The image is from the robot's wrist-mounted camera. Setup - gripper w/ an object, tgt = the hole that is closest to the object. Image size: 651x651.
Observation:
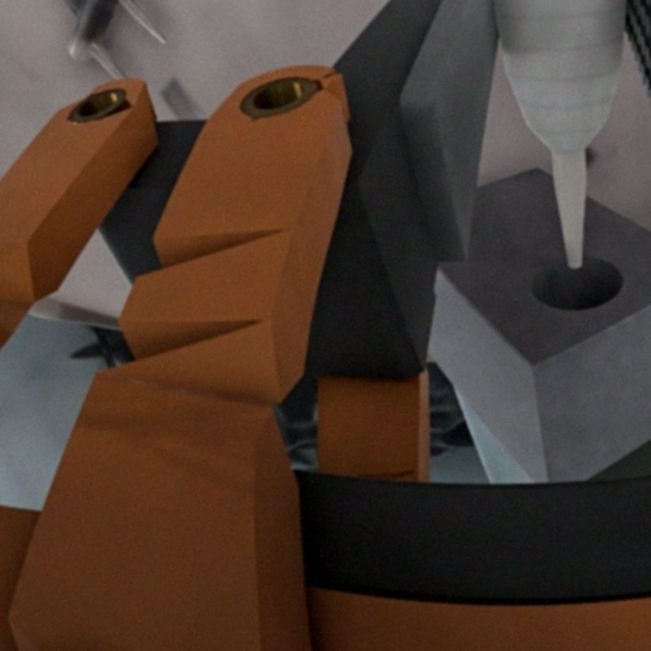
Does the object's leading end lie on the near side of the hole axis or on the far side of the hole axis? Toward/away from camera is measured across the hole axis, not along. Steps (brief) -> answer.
Leading end at (575, 264), hole at (576, 281)
Gap along the axis ≈ 2.5 mm
Pushed straight in, it lands at (575, 273)
Its miss has a component of 7.9 px to the far side
Scale that way ≈ 2.65 px/mm
Offset = 7.9 / 2.65 = 3.0 mm
So: Far side
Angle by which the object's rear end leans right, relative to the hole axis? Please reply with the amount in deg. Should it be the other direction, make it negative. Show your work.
Leading end at (575, 264)
50 mm back along its center line: (562, 38)
If it were straight, that would be at (562, 38)
The difference has a component of 0.0 px right
At about 5.37 px/mm, that's 0.0 / 5.37 = 0.0 mm
Its rear end leans asin(0.0 / 50) = 0° that way
So: 0
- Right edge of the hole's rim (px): (623, 278)
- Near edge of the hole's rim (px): (578, 310)
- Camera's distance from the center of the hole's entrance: 12.7 cm
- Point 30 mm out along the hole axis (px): (569, 155)
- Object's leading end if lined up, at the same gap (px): (575, 272)
